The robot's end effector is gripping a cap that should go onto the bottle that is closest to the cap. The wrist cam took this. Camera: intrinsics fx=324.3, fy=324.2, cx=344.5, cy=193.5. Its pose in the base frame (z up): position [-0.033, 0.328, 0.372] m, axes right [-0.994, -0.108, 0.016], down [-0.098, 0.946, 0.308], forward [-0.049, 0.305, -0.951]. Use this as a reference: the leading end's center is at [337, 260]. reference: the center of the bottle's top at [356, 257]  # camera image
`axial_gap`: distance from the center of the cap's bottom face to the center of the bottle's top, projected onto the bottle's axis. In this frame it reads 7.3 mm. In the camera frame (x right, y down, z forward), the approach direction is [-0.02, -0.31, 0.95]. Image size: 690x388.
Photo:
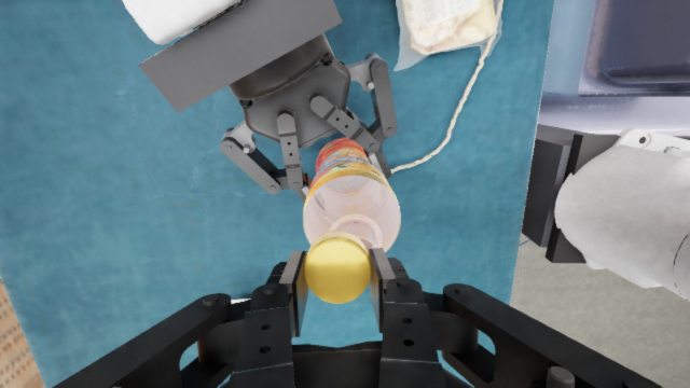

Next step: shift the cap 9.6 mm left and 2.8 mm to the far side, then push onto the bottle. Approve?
No. That move goes the wrong way. Swing the cap's rear end 16.1 degrees to the far side, pivoting on its leading end. Move the cap 9.6 mm right and 2.8 mm to the far side. Then guide it straight on.

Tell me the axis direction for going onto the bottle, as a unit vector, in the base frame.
[0.00, 0.00, -1.00]

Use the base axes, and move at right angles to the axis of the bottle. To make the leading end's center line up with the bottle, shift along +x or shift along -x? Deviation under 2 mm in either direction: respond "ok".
-x

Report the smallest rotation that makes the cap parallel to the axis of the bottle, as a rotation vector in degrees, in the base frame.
[-16, -1, 0]

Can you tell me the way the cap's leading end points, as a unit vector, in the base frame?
[-0.02, 0.28, -0.96]
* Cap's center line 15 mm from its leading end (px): [337, 268]
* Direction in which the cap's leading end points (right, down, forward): [-0.03, -0.03, 1.00]
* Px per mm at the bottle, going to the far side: 1.7
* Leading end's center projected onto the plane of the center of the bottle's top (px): [337, 253]
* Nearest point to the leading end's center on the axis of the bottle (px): [357, 264]
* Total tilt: 16.2 degrees
